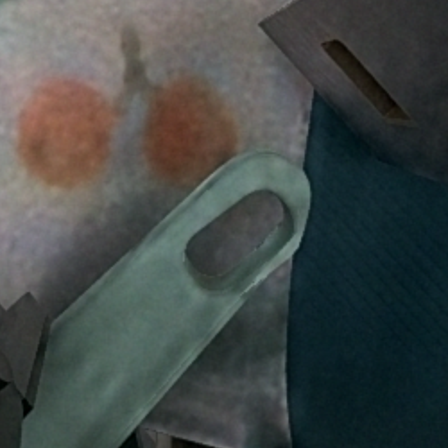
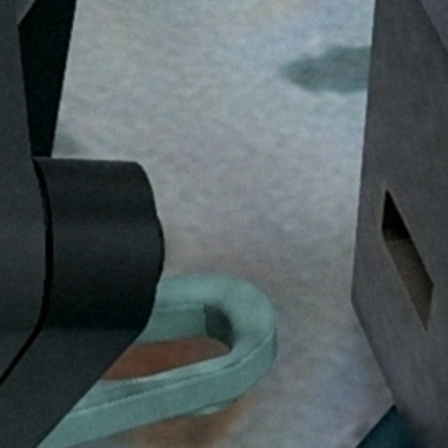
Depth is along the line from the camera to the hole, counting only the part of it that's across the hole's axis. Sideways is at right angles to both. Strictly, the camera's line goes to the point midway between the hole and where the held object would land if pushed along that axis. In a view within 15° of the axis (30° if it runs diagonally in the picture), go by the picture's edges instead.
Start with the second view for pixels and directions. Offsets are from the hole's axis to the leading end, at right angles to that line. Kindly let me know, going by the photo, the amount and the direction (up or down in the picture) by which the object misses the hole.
Down, 5.0 mm
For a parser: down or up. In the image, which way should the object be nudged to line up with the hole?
up
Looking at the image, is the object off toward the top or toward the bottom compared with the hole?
It's off toward the bottom of the image.
